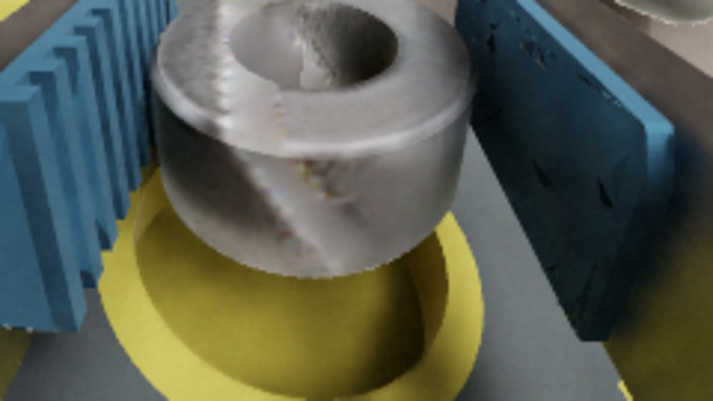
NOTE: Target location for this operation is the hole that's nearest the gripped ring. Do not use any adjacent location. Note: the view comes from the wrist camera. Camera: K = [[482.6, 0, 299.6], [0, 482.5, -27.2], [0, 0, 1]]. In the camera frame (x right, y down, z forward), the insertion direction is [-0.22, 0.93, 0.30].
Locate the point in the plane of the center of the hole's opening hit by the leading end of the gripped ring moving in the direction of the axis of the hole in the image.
x=297, y=186

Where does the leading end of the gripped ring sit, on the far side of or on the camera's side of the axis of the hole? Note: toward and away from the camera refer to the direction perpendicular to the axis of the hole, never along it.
far side

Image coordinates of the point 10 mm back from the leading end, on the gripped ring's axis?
x=311, y=86

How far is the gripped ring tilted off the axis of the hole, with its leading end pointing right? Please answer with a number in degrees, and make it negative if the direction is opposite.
11

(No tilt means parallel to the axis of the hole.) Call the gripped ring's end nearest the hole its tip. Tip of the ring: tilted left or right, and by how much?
Right by 11°

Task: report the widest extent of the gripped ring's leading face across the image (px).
297

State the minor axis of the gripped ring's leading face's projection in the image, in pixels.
217

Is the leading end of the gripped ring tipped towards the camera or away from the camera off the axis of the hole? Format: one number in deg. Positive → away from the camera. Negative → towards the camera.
6

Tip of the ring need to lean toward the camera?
Yes

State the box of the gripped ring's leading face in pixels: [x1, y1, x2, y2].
[161, 63, 457, 281]

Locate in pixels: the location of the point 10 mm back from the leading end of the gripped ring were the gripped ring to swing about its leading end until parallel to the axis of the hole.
x=325, y=85

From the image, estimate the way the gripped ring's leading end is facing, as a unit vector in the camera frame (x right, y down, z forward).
[-0.02, 0.93, 0.38]

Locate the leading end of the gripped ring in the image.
x=309, y=142

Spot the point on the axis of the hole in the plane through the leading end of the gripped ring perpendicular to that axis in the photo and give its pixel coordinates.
x=308, y=174

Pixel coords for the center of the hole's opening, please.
x=295, y=221

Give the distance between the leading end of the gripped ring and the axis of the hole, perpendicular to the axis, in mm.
6.8
